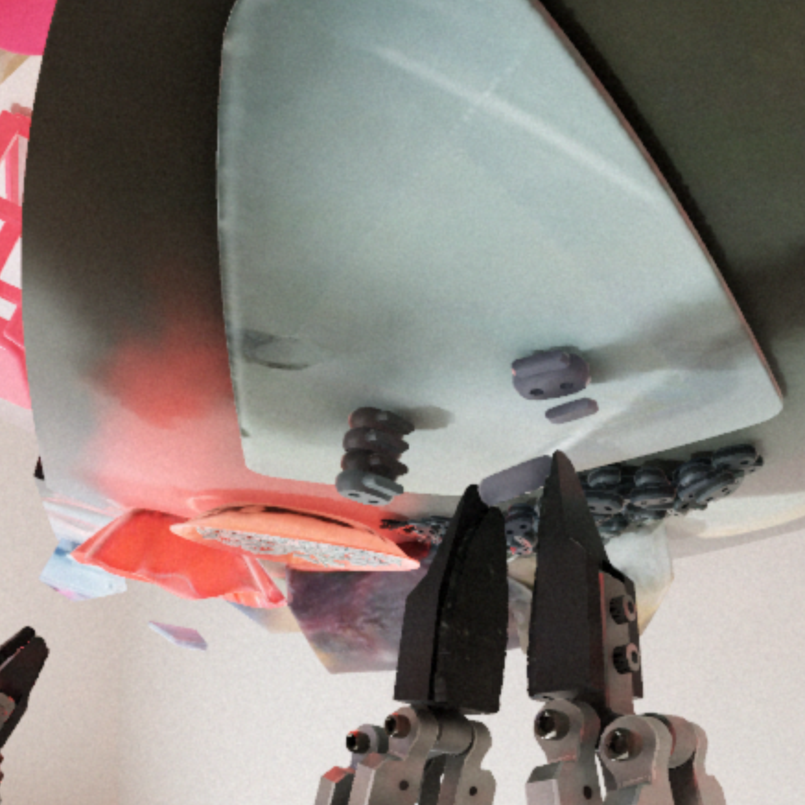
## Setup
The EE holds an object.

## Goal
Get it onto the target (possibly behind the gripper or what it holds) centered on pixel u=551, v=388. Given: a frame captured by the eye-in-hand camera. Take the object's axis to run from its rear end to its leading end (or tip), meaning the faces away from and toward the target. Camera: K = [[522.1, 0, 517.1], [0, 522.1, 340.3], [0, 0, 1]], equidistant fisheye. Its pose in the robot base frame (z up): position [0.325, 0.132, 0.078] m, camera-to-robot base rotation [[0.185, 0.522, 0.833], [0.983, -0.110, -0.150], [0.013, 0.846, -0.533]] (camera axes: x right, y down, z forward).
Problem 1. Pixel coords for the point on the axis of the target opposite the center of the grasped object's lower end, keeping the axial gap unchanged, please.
(555, 468)
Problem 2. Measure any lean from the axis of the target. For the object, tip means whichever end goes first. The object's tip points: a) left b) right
a
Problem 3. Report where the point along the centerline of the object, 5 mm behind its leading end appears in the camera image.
(521, 485)
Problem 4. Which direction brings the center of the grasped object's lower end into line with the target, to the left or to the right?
right
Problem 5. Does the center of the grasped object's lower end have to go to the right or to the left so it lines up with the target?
right
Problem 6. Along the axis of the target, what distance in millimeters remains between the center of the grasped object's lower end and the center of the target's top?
23 mm
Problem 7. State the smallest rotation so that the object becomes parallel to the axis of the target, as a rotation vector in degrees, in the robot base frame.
[17, -17, 0]
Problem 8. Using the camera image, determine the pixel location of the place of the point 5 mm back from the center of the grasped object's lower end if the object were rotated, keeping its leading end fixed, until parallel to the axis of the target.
(514, 486)
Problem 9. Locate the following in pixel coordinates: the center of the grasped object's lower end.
(514, 467)
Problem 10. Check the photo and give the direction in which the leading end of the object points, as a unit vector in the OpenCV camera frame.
[-0.35, -0.89, 0.29]
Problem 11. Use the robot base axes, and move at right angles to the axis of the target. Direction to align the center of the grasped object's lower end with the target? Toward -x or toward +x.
+x
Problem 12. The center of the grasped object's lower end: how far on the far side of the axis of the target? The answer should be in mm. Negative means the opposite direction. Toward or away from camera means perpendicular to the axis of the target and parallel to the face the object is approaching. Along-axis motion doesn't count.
-1
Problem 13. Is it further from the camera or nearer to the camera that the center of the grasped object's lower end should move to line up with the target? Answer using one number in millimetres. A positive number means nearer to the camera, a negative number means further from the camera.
-1
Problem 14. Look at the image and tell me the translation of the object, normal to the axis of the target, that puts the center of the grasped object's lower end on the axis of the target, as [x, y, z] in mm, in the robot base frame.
[3.0, 10.2, 0.0]
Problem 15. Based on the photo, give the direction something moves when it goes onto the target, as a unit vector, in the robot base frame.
[0.00, 0.00, -1.00]
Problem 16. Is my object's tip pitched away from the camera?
No.
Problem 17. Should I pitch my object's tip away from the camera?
Yes.
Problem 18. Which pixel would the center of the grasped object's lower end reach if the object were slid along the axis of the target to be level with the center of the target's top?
(513, 387)
